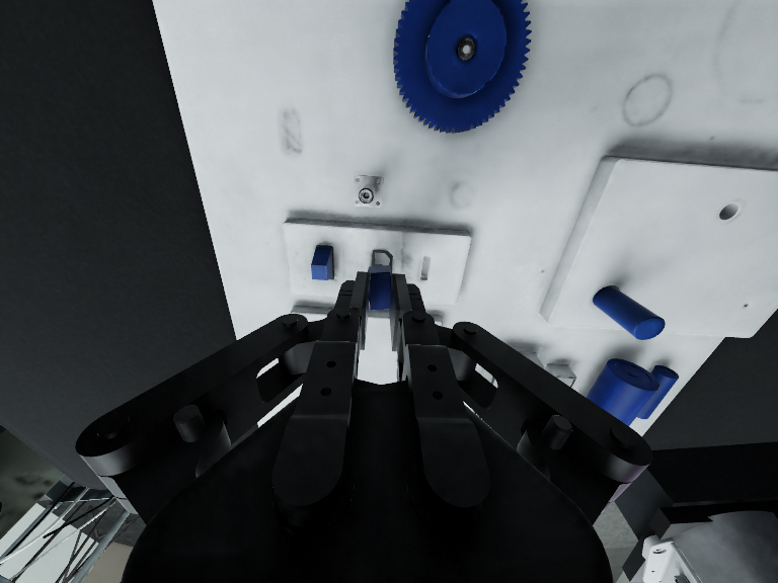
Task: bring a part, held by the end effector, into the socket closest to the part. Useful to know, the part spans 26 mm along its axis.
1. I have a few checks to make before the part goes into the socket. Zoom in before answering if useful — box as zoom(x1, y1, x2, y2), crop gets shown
zoom(340, 220, 450, 330)
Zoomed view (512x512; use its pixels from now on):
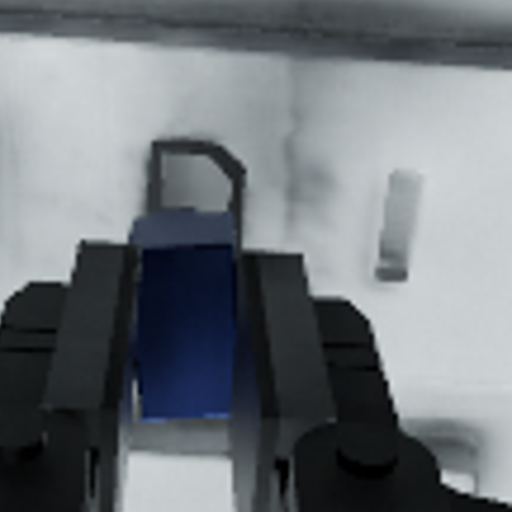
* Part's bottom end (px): [191, 271]
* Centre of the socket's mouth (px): [193, 216]
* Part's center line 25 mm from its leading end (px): [185, 333]
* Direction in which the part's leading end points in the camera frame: [0.00, -0.33, 0.94]
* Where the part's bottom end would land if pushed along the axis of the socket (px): [194, 231]
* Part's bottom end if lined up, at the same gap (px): [190, 255]

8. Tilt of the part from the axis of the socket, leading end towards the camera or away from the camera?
Away

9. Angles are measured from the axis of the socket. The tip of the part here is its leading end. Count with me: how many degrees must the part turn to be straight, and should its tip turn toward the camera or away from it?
9 degrees, toward the camera.

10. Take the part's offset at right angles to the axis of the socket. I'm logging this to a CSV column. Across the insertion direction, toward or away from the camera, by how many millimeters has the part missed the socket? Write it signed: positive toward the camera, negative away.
-2.3

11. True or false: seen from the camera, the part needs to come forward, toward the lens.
True
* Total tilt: 9°
